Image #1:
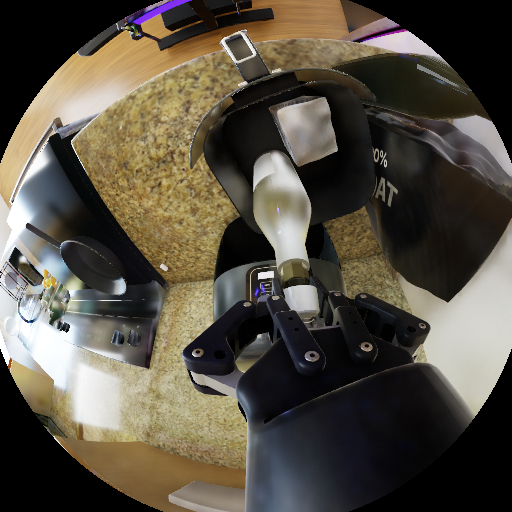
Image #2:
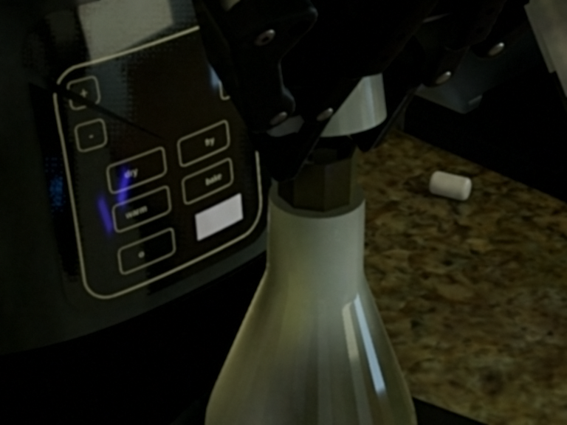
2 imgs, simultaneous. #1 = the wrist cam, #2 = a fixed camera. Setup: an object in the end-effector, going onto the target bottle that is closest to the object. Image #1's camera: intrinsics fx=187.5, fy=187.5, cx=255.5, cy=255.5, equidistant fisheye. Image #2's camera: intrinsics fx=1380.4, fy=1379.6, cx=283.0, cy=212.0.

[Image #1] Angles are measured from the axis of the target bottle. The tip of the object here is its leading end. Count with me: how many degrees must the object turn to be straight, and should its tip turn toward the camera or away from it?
11 degrees, away from the camera.
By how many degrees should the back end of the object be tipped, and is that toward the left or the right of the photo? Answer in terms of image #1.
2°, toward the right.
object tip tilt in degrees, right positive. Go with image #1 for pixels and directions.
2
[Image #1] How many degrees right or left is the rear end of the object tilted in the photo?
2° left.
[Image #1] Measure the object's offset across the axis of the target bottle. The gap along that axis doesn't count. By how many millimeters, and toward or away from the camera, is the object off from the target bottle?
7 mm toward the camera.
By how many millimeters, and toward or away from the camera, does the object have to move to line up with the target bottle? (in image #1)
7 mm away from the camera.
